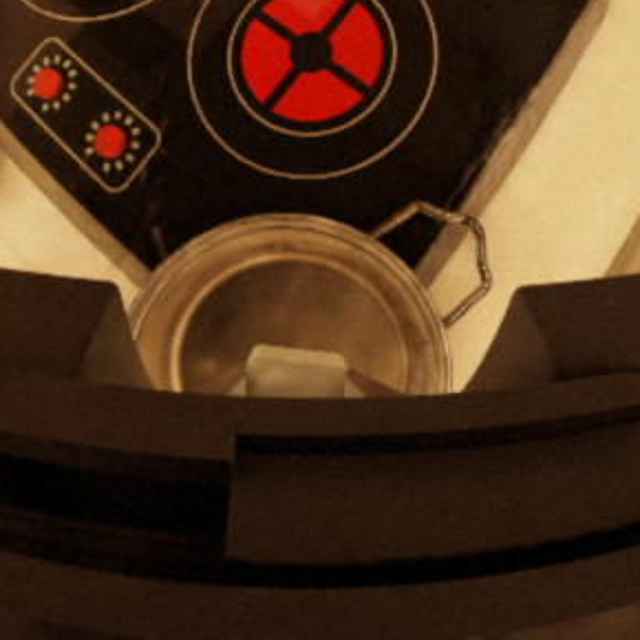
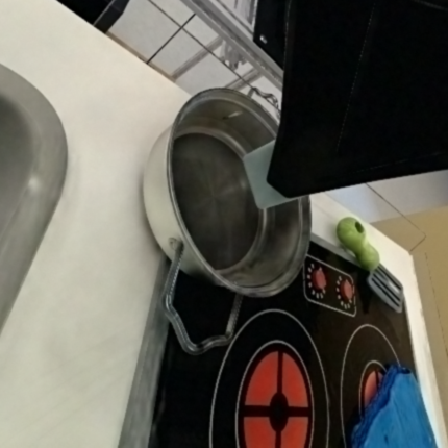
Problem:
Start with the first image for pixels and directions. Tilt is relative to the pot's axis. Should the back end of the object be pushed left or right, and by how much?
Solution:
Left, 7°
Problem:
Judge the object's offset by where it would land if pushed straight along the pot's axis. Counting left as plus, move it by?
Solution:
6.6 mm
